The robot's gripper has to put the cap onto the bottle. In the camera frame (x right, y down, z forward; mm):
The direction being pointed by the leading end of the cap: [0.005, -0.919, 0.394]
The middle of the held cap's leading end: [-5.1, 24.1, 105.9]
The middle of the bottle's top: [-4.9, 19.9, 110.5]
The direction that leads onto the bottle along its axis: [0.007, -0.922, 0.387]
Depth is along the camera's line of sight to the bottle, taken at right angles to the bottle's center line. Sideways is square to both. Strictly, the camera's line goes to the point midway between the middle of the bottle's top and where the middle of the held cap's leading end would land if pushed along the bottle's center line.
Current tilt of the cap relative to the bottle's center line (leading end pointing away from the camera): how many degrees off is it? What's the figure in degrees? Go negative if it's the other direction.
0

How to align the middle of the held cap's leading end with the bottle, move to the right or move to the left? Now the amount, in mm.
0 mm

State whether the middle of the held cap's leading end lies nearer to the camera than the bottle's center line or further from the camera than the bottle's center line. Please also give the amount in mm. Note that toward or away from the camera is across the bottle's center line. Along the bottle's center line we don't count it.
Nearer, 3 mm
